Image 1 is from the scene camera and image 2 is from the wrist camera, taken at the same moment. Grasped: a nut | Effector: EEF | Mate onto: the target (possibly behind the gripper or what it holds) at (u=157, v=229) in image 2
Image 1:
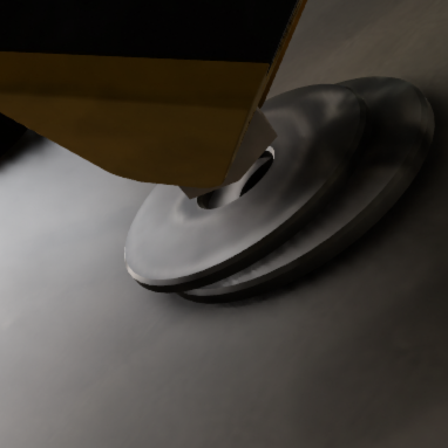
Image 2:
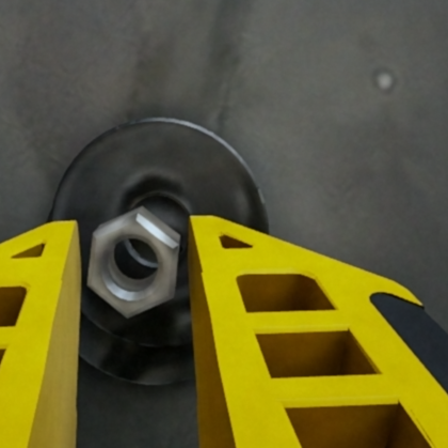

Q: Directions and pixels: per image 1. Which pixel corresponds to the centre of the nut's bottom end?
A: (227, 156)
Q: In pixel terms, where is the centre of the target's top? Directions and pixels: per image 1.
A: (234, 176)
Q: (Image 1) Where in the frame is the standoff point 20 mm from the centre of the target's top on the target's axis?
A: (155, 78)
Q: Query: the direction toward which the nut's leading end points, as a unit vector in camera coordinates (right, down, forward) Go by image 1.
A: [0.64, 0.72, 0.26]
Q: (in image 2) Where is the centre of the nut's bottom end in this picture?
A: (137, 254)
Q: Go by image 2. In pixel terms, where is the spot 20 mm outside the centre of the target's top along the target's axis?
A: (150, 258)
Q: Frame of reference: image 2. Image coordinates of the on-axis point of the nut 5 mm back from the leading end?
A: (133, 262)
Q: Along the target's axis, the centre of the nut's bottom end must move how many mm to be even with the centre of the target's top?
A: 5.2 mm
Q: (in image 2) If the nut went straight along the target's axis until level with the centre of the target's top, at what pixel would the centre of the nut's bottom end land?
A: (139, 247)
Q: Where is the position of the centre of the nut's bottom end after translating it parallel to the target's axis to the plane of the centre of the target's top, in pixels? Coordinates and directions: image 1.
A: (248, 182)
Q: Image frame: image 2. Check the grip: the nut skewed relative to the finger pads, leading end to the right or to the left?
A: Right
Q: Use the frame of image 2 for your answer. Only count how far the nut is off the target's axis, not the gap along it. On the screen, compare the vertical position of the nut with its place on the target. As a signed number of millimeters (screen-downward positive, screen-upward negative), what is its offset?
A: +3.3 mm
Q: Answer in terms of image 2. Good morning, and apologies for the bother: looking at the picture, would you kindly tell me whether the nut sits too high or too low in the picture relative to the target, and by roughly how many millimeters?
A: Too low, by 3.3 mm
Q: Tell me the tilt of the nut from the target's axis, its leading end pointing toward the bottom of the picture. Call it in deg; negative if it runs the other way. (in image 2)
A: 0
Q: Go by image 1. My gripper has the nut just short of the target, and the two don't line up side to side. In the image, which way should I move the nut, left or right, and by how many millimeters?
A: Left, 1.1 mm
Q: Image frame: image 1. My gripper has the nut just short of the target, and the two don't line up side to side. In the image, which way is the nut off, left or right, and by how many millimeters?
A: Right, 1.1 mm
